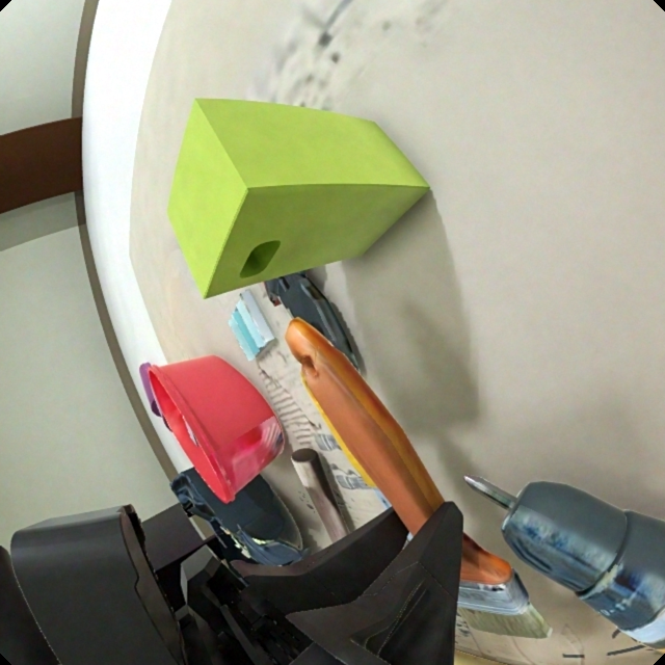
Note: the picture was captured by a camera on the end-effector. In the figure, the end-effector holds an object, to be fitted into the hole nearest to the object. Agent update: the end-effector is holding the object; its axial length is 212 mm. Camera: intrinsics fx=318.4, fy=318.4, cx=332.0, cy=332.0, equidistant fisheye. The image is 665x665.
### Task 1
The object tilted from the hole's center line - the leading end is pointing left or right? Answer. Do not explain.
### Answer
Left

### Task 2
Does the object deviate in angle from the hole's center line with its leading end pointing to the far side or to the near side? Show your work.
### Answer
Leading end at (292, 320)
50 mm back along its center line: (366, 431)
If it were straight, that would be at (360, 437)
The difference has a component of 1.3 px to the far side
At about 0.55 px/mm, that's 1.3 / 0.55 = 2.4 mm
Its tail end leans asin(2.4 / 50) = 3° that way, so its leading end points to the near side
=> Near side

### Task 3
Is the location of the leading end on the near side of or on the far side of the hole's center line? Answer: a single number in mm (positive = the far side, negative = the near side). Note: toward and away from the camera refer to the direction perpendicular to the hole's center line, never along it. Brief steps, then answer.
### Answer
Leading end at (292, 320), hole at (259, 260)
Gap along the axis ≈ 25.2 mm
Pushed straight in, it lands at (262, 266)
Its miss has a component of 6.4 px to the far side
Scale that way ≈ 1.04 px/mm
Offset = 6.4 / 1.04 = 6.2 mm
=> 6.2

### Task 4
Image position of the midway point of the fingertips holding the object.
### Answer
(427, 509)

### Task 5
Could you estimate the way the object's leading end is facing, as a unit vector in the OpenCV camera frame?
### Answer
[-0.55, -0.83, 0.06]
